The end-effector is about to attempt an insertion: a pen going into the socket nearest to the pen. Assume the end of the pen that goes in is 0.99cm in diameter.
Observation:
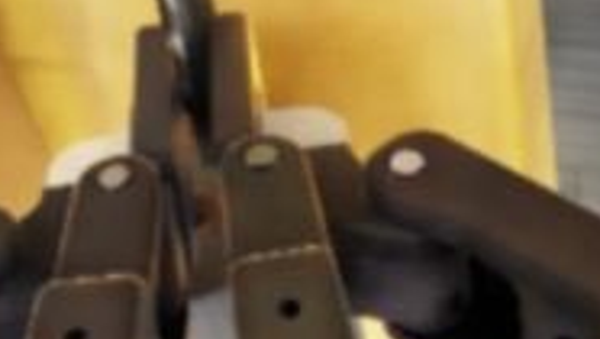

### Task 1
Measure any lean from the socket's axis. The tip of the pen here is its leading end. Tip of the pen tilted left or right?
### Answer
Left
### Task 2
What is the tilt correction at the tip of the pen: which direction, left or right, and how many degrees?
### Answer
Right, 8.3°
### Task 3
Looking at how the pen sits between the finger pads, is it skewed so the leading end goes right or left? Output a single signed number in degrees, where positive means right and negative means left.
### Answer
-0.2
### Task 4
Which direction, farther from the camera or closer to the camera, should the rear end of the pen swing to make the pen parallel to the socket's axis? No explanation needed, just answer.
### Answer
farther
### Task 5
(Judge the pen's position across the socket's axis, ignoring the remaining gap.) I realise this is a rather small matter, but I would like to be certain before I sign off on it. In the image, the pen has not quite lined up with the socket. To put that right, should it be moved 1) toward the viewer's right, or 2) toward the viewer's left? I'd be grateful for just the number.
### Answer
2
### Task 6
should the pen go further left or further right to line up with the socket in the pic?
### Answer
further left
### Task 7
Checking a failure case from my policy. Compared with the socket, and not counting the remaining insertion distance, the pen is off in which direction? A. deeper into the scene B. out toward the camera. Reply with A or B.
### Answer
B
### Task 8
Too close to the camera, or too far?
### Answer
Too close.
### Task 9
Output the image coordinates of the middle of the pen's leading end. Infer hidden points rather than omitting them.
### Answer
(216, 157)
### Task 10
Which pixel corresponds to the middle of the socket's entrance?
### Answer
(188, 213)
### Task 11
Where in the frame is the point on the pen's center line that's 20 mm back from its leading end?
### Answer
(197, 60)
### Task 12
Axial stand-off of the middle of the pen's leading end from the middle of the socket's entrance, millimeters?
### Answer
11.3 mm
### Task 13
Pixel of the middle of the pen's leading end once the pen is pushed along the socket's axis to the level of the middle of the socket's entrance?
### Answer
(235, 209)
